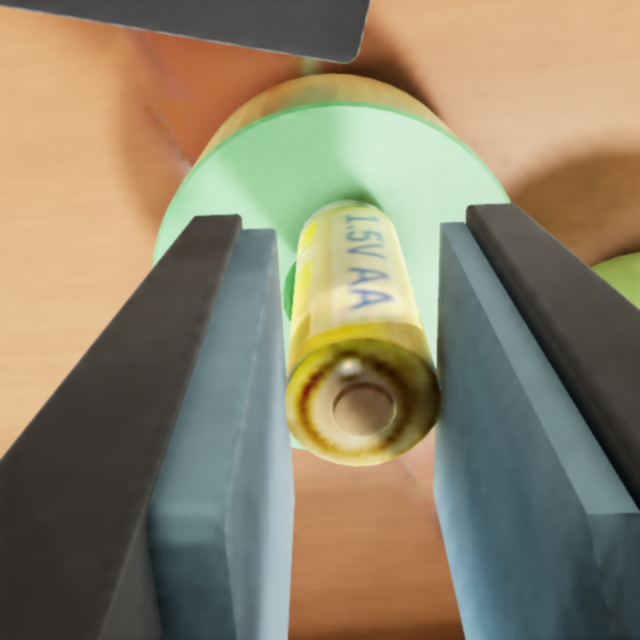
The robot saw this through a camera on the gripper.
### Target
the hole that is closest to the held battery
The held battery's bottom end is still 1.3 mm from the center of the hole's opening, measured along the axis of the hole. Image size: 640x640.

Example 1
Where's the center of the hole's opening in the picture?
(339, 295)
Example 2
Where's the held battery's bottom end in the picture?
(348, 246)
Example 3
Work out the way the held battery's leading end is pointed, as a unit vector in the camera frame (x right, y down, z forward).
[0.00, -0.41, 0.91]
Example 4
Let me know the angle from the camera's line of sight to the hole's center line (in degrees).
22°
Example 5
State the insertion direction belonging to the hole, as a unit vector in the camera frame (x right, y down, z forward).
[-0.01, -0.40, 0.92]
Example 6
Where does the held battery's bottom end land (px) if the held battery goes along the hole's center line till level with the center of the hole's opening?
(347, 243)
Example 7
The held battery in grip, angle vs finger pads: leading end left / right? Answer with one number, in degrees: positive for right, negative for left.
0
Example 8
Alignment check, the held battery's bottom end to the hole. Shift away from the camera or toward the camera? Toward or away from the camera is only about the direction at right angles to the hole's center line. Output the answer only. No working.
away
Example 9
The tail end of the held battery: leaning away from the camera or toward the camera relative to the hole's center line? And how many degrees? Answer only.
away, 1°
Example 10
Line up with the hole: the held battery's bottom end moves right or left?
left
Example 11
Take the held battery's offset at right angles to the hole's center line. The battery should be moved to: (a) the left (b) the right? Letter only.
a
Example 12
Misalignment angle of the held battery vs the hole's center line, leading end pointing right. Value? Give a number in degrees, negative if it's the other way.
1
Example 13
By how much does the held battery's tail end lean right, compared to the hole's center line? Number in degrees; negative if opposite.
-1
